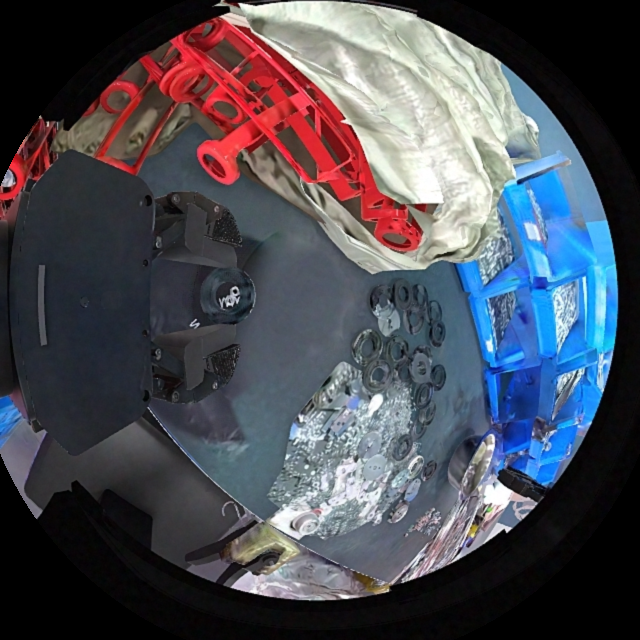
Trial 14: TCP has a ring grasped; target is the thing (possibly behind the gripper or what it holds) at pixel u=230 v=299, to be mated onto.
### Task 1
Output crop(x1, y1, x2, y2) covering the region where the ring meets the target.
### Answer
crop(180, 250, 280, 350)
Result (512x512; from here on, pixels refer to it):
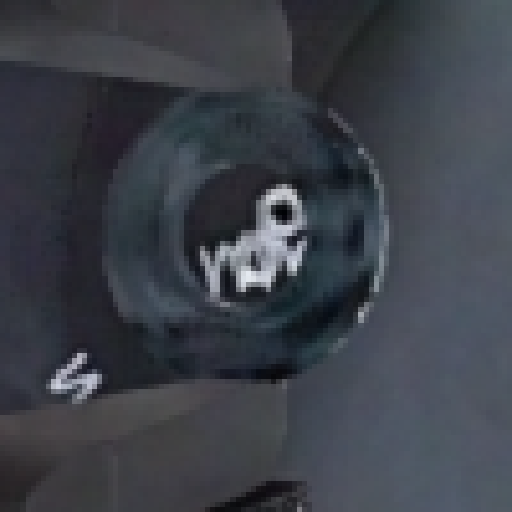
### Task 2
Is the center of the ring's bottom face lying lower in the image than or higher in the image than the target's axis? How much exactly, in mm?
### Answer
Higher, 0.5 mm
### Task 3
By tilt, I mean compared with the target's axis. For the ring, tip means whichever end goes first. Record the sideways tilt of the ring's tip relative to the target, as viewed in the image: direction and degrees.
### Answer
Right, 27°
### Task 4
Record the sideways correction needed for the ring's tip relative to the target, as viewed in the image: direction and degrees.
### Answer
Left, 27°
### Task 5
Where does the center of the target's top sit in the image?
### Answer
[257, 255]
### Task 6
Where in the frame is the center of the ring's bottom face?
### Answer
[247, 234]
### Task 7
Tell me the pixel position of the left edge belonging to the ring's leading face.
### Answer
[116, 229]
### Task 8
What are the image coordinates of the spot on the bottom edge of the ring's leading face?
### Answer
[249, 382]
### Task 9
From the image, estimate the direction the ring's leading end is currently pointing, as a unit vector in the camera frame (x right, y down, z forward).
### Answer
[-0.04, -0.08, 1.00]
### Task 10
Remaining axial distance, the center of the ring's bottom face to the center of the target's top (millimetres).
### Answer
Unclear when looking along the axis: about 18 to 42 mm. A look from the side would settle it.
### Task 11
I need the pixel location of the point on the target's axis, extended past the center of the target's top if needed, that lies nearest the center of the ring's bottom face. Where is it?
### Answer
[279, 239]
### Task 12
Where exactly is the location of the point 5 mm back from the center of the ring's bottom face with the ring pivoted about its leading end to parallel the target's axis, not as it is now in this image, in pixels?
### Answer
[251, 230]
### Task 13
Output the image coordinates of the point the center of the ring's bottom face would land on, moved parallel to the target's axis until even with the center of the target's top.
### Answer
[229, 251]
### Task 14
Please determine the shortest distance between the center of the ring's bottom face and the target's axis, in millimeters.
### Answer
5.3 mm
